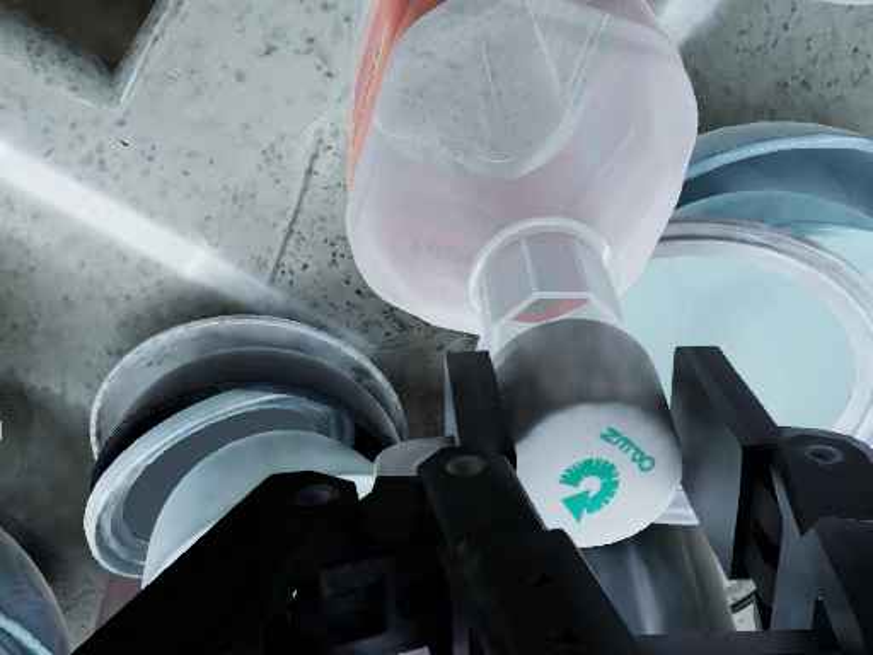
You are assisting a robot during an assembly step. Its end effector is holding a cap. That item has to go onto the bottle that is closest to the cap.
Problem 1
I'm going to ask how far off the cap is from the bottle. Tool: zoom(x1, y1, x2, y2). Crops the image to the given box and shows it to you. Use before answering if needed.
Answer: zoom(370, 110, 810, 550)
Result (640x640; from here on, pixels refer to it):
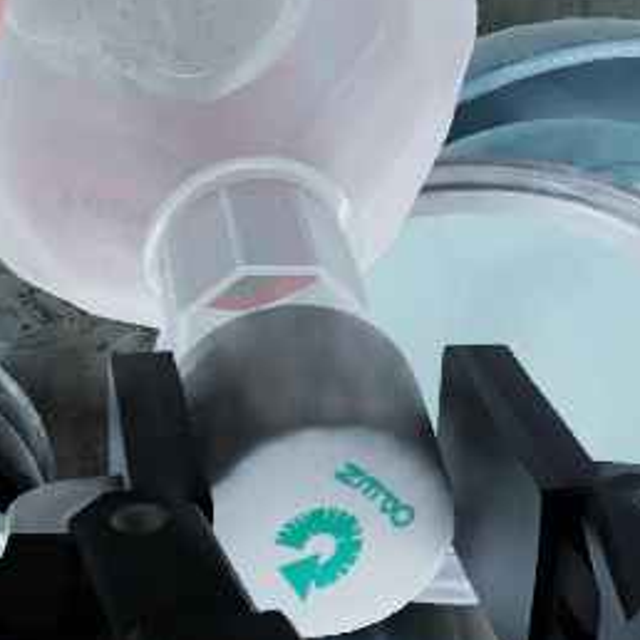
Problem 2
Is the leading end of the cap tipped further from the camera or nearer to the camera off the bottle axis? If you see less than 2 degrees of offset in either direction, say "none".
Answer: Further
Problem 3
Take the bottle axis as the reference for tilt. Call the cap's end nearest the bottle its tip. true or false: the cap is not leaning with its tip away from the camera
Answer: false
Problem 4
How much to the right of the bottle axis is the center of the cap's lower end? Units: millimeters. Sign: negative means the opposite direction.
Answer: -0.3
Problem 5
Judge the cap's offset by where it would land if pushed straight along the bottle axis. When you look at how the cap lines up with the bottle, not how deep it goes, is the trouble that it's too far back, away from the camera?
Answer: No
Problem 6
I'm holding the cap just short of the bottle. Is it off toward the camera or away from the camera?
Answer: It's off toward the camera.
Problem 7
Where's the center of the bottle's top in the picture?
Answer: x=271, y=345
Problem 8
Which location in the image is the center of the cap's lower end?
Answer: x=286, y=420
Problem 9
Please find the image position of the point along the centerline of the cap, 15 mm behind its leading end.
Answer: x=306, y=491
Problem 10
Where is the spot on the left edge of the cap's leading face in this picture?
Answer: x=156, y=451
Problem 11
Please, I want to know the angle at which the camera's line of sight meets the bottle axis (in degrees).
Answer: 39
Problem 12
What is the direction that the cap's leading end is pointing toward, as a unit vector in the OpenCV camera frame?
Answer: [-0.04, -0.48, 0.87]
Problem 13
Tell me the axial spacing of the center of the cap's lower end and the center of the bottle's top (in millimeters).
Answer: 20.4
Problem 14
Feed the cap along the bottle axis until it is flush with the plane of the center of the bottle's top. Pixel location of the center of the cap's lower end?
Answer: x=263, y=320
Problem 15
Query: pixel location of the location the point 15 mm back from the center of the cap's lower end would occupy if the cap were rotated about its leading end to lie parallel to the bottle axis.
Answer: x=306, y=505
